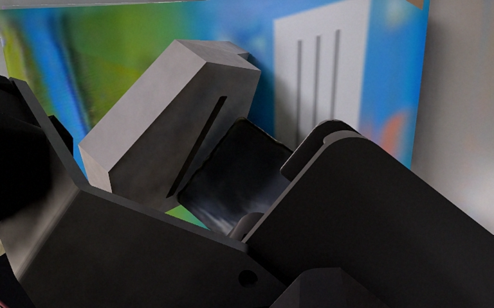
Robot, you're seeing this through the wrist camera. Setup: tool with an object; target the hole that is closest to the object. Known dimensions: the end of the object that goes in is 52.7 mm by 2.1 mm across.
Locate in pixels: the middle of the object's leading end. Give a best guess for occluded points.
(204, 157)

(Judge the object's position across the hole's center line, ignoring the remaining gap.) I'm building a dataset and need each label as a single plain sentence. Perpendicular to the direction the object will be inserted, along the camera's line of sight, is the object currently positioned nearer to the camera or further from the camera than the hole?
It is positioned further from the camera.

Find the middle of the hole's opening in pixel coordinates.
(194, 150)

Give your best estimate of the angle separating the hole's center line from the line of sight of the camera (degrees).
68

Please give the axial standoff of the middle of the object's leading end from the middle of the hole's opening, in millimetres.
4.4

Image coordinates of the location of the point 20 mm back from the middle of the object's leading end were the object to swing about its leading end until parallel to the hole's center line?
(237, 184)

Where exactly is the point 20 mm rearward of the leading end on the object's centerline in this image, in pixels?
(239, 183)

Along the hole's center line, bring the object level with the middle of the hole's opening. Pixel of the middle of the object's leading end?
(197, 152)

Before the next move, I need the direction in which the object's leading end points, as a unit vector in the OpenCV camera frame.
[-0.79, -0.60, -0.12]

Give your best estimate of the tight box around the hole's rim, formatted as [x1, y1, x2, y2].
[164, 95, 228, 199]

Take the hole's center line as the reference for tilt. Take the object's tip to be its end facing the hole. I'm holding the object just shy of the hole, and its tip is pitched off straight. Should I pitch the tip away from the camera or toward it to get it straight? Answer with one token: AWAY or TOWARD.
AWAY

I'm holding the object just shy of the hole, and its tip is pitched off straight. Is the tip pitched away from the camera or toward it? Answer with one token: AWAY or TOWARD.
TOWARD

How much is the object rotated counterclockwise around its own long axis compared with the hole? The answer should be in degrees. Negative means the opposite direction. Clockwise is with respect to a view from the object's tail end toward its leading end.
-9
